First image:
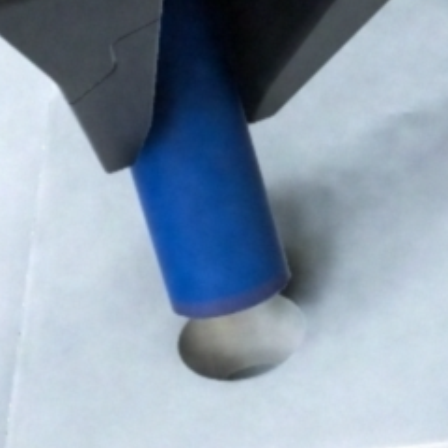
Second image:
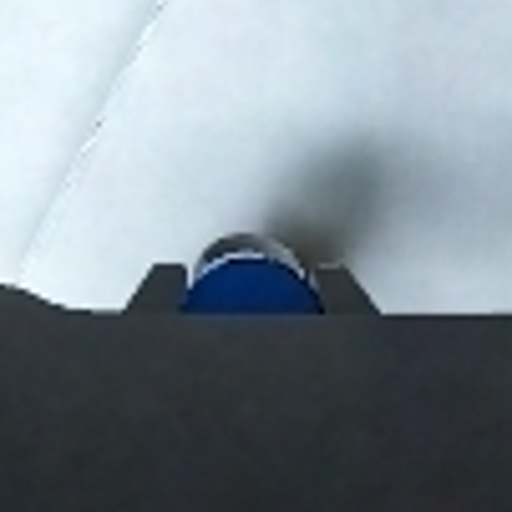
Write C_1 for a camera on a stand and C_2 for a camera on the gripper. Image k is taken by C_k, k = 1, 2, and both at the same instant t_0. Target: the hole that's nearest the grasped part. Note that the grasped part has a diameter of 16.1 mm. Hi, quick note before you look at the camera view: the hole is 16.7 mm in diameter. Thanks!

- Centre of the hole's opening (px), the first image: [241, 334]
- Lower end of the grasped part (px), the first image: [232, 294]
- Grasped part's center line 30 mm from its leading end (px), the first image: [168, 78]
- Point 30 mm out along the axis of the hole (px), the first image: [193, 160]
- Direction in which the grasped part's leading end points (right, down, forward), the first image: [0.26, 0.92, 0.28]
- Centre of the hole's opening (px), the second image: [247, 285]
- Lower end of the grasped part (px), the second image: [244, 307]
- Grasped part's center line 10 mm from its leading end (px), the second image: [245, 311]
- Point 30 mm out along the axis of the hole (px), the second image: [227, 381]
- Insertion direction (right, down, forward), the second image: [0.11, -0.24, 0.97]
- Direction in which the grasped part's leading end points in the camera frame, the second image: [0.02, 0.15, 0.99]
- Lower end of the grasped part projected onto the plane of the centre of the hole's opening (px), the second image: [248, 287]
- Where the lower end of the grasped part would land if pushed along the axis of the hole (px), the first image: [243, 334]
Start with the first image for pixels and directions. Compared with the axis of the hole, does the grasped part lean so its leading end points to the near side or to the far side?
Near side
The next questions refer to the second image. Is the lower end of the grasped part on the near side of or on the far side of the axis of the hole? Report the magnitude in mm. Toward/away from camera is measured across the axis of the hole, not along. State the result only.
Far side, 0.2 mm
